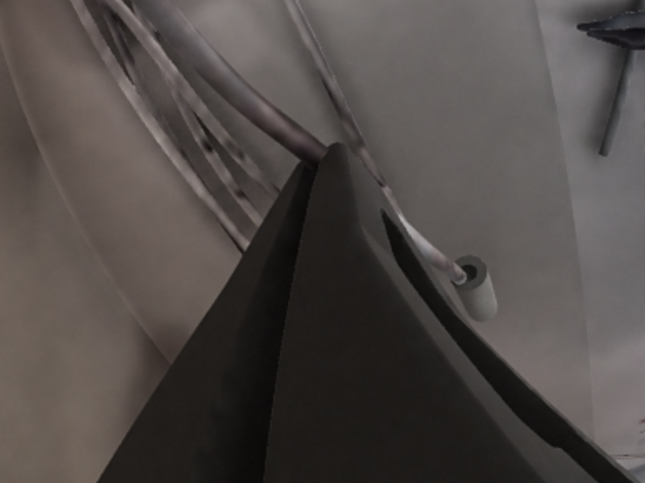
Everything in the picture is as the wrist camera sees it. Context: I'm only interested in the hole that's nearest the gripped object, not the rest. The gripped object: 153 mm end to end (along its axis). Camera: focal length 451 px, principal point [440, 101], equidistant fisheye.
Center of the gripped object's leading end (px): [459, 277]
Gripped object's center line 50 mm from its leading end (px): [391, 226]
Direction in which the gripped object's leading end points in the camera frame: [0.35, 0.56, 0.75]
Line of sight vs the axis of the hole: 22°
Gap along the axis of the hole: 4.0 mm
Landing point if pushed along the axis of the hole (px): [461, 281]
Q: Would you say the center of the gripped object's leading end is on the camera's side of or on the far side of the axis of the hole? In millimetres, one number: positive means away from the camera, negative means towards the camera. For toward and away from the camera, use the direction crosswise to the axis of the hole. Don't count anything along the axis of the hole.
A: -2.1
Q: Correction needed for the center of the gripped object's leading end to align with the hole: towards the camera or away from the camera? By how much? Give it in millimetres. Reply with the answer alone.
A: Away, 2.1 mm
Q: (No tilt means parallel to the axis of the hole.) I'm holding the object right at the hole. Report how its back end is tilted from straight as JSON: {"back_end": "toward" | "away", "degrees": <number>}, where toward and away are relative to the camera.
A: {"back_end": "toward", "degrees": 2}
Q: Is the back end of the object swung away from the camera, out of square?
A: No
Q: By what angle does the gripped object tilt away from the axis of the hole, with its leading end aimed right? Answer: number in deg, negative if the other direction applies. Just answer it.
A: 11
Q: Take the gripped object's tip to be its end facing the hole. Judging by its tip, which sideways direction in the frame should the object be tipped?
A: Left
